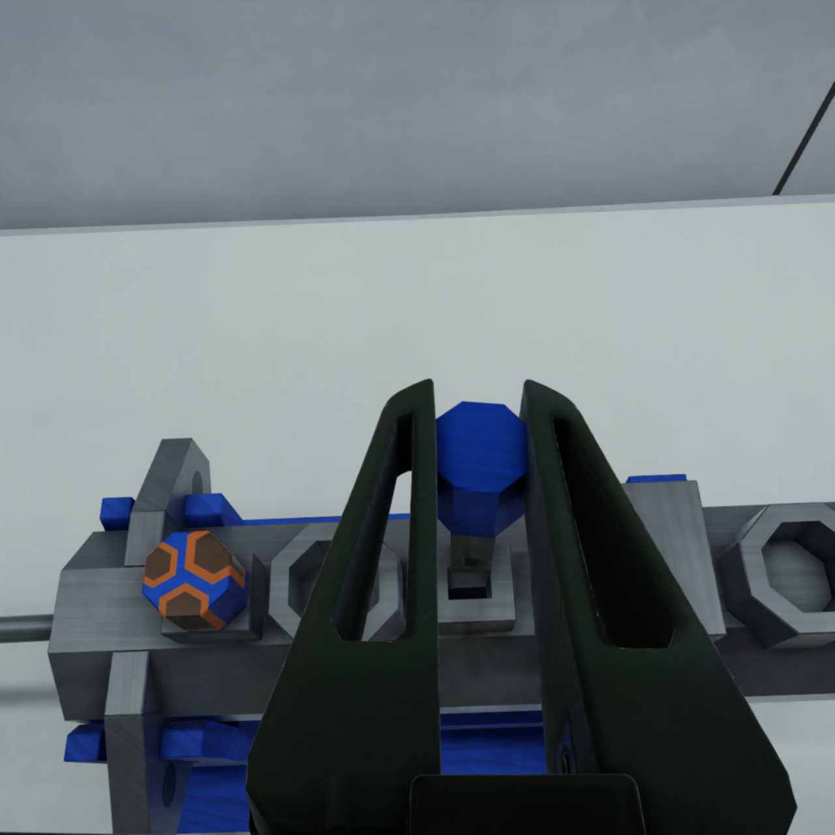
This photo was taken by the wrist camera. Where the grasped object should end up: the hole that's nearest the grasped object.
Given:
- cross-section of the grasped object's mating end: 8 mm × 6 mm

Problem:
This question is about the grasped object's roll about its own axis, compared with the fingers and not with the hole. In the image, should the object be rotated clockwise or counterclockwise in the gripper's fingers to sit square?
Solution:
counterclockwise

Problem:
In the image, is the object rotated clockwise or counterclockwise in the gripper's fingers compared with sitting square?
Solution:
clockwise

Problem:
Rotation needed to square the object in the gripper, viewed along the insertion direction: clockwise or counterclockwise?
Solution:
Counterclockwise

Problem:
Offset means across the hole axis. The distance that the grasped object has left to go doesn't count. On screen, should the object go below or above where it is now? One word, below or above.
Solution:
below

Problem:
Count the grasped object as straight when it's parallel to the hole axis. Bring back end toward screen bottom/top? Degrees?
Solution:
Toward screen bottom, 9.4°

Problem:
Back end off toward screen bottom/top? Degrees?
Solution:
Toward screen top, 9.4°

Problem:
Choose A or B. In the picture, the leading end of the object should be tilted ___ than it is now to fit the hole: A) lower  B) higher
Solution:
B

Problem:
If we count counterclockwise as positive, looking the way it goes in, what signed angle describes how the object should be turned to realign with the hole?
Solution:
7.7°

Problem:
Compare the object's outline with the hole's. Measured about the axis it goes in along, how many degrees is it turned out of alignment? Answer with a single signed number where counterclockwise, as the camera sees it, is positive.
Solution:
-7.7 degrees

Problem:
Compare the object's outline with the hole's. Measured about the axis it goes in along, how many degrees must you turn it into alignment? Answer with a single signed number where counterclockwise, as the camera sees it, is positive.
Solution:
+7.7 degrees
